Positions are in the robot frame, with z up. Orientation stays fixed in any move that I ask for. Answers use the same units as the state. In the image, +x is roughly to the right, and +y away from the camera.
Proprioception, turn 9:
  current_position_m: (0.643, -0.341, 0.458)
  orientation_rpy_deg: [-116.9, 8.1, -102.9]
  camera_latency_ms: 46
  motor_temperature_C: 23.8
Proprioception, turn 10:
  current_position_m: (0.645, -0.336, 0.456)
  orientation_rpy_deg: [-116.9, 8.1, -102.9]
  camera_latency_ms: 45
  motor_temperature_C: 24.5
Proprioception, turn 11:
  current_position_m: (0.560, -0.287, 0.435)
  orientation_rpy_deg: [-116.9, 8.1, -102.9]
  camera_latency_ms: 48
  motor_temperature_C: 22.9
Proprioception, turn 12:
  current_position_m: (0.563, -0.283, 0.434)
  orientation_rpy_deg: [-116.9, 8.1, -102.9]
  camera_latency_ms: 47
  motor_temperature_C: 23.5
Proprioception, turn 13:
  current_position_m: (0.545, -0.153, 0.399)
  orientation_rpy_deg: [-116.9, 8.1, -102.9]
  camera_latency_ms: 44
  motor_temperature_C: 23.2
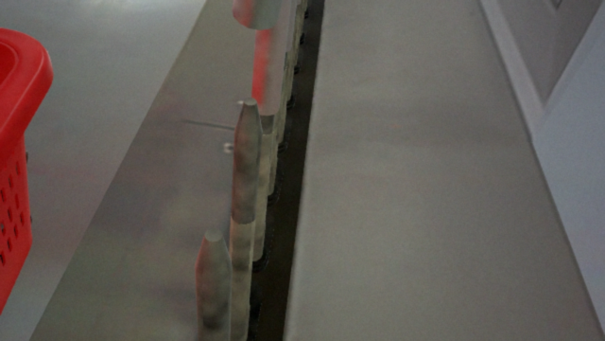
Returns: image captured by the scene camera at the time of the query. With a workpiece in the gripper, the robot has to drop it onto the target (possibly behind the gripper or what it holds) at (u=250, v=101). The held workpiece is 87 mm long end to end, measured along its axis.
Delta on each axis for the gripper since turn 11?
(-0.015, 0.134, -0.036)

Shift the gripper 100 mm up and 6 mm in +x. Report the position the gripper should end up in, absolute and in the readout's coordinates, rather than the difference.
(0.551, -0.153, 0.499)

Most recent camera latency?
44 ms

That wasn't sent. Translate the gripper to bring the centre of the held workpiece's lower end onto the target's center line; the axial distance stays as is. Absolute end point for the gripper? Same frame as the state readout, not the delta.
(0.545, -0.153, 0.399)
